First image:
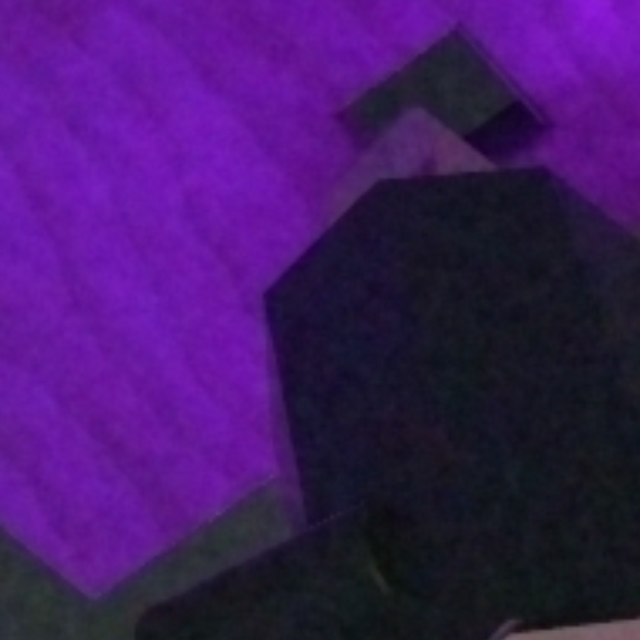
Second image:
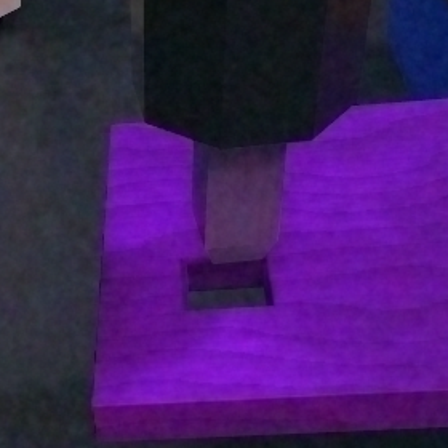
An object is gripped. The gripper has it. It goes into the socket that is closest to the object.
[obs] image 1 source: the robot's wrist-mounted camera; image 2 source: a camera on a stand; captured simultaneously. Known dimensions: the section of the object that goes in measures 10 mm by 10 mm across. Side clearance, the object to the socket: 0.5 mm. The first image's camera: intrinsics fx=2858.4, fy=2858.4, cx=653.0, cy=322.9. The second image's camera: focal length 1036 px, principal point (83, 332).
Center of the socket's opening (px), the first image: (441, 124)
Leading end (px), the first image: (411, 163)
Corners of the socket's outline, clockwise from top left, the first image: (330, 119), (459, 28), (549, 130), (424, 217)
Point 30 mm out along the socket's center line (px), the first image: (516, 371)
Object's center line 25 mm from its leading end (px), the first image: (466, 349)
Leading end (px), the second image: (232, 247)
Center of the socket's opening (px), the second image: (227, 279)
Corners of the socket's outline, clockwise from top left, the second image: (184, 258), (266, 253), (273, 303), (186, 307)
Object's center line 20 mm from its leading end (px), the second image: (239, 121)
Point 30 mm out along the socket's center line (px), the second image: (220, 82)
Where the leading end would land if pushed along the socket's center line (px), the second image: (233, 267)
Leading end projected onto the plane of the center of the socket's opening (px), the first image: (403, 137)
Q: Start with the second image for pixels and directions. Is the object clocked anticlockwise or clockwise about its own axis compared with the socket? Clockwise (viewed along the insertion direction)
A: Anticlockwise
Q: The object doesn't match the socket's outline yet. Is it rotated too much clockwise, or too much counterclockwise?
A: It's rotated too much counterclockwise.
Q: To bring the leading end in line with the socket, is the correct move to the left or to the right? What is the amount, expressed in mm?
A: 1 mm left
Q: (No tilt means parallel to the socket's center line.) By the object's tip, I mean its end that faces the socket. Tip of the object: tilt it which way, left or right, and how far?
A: 4° to the right
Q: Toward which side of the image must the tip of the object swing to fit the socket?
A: Right
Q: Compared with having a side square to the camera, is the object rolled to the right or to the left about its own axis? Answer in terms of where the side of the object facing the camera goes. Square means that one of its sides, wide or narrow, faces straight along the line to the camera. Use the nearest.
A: Right
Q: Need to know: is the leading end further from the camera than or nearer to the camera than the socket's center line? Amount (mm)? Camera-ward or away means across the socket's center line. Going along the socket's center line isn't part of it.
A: 3 mm further
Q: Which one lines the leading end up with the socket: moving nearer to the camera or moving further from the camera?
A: Nearer
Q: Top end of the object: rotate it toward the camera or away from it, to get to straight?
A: Away
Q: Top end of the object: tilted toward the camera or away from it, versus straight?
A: Toward
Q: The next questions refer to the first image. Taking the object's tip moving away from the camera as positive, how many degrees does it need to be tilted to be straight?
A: -4°
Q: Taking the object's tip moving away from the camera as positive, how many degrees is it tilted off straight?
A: 4°
